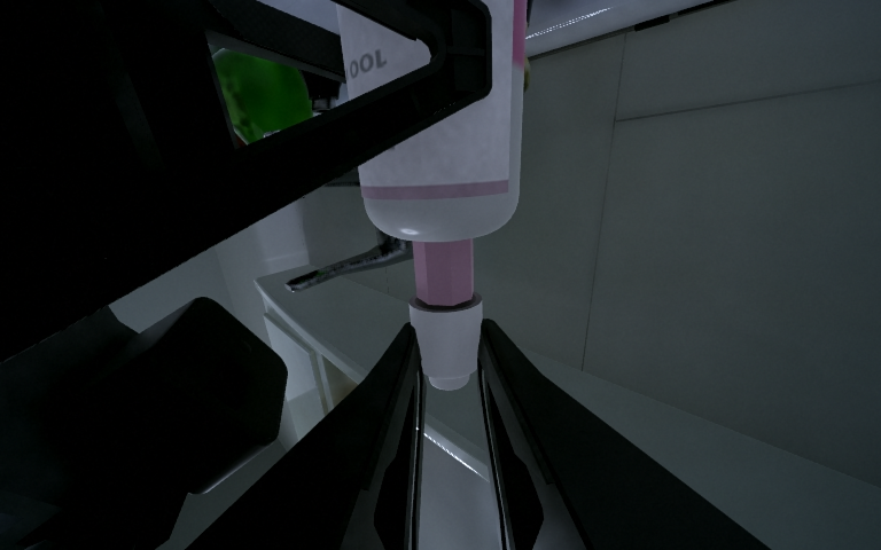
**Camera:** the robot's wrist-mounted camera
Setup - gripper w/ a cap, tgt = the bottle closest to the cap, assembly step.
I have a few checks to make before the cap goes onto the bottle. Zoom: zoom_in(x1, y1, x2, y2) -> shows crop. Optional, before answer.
zoom_in(370, 260, 510, 400)
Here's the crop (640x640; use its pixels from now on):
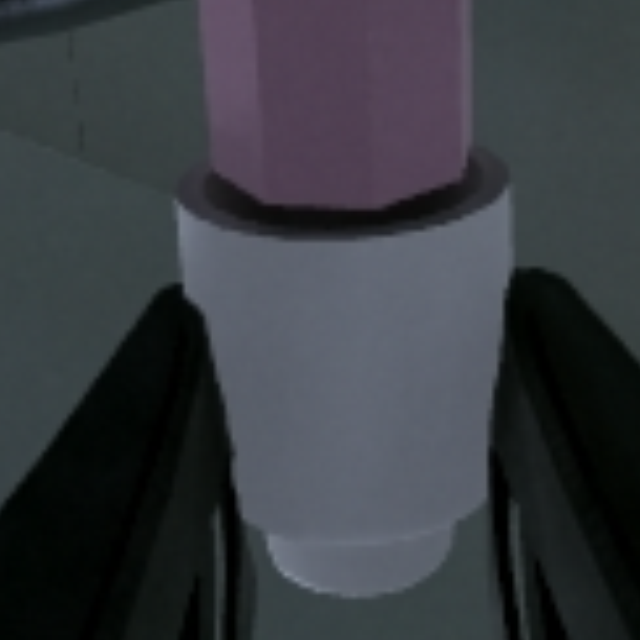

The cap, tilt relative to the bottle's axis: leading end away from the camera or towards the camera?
Away

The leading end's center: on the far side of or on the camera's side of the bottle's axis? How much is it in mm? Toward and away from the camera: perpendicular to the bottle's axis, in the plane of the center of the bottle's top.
0 mm
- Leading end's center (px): (342,177)
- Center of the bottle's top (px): (344,154)
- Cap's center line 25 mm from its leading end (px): (357,491)
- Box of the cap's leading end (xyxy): [175, 127, 510, 240]
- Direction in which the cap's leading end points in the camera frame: [-0.05, -0.97, -0.25]
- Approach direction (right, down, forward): [-0.05, -0.94, -0.34]
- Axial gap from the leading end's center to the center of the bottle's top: 2 mm
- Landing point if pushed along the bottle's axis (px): (341,154)
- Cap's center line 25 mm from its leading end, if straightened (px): (357,473)
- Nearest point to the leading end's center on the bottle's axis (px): (346,177)
